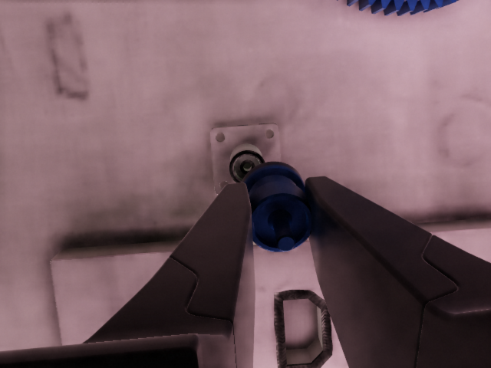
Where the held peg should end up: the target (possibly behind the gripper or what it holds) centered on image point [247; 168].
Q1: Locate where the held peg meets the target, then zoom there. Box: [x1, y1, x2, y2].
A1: [170, 130, 340, 300]
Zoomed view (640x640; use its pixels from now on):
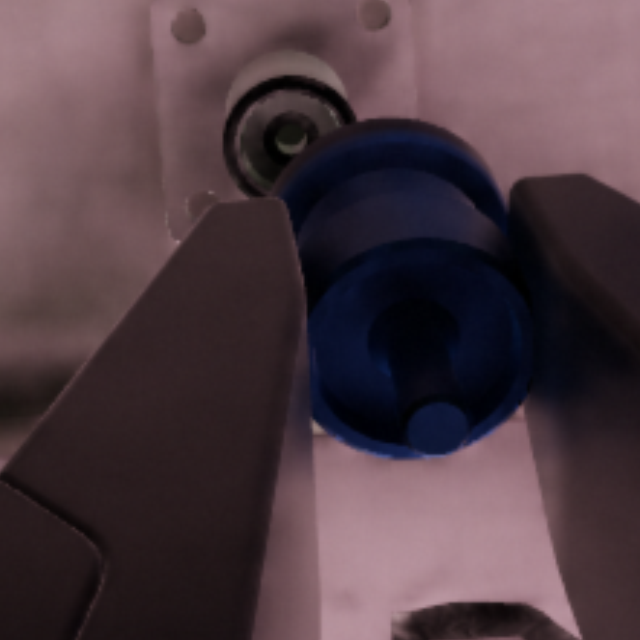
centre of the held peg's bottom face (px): (383, 227)
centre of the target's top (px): (292, 145)
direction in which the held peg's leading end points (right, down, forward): [-0.07, -0.43, 0.90]
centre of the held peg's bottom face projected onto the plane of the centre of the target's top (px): (377, 210)
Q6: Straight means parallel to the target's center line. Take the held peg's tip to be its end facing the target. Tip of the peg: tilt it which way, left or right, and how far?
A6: 3° to the right
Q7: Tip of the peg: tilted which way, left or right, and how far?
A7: 3° to the left
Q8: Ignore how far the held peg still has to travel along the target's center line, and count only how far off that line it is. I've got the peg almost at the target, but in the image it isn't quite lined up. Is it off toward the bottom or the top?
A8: bottom
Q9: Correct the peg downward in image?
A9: No
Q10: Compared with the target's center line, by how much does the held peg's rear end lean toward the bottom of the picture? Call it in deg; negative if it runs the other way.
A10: 15
